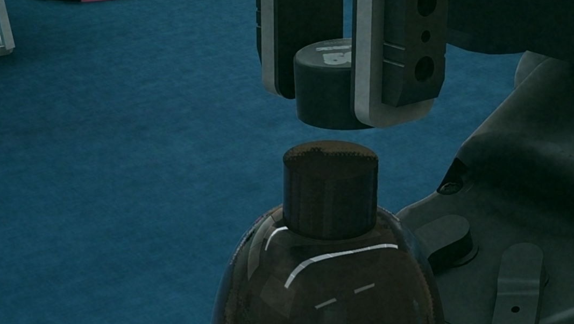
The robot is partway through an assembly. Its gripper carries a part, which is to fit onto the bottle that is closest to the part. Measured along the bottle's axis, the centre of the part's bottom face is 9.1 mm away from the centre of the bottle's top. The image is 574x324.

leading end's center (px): (351, 112)
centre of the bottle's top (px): (330, 158)
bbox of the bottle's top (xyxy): [282, 139, 378, 179]
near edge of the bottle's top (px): (330, 179)
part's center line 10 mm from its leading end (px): (350, 74)
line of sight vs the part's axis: 71°
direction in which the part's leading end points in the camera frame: [0.06, 0.93, 0.36]
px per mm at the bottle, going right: 4.0
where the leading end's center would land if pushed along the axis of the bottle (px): (350, 144)
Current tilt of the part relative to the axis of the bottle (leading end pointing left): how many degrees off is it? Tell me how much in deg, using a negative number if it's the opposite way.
-3
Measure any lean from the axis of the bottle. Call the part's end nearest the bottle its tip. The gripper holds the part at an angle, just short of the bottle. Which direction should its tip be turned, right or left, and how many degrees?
Left, 3 degrees
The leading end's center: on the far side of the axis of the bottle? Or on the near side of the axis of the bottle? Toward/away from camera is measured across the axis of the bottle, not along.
far side
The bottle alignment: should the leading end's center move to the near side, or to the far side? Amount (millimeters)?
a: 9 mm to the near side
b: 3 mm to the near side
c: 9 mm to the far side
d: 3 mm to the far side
a
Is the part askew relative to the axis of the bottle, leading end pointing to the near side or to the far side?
near side
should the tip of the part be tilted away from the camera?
yes
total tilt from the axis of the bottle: 5°
